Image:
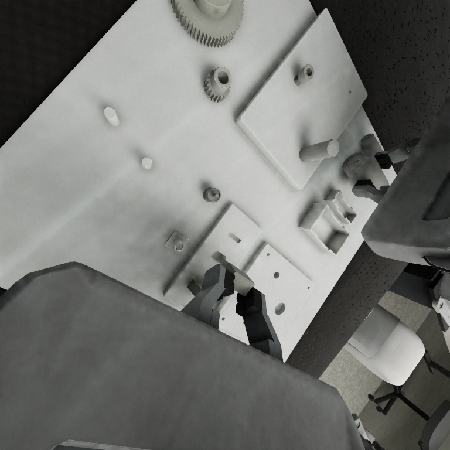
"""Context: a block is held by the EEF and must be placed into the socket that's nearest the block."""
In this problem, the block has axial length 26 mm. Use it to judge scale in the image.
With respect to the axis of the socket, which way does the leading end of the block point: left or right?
Right
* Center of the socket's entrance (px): x=219, y=257
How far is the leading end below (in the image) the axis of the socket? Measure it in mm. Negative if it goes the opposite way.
-3.8
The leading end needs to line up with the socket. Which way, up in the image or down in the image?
Down
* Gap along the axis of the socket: 36.8 mm
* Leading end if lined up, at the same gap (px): x=233, y=271
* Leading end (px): x=229, y=268
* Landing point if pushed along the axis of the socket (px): x=215, y=254
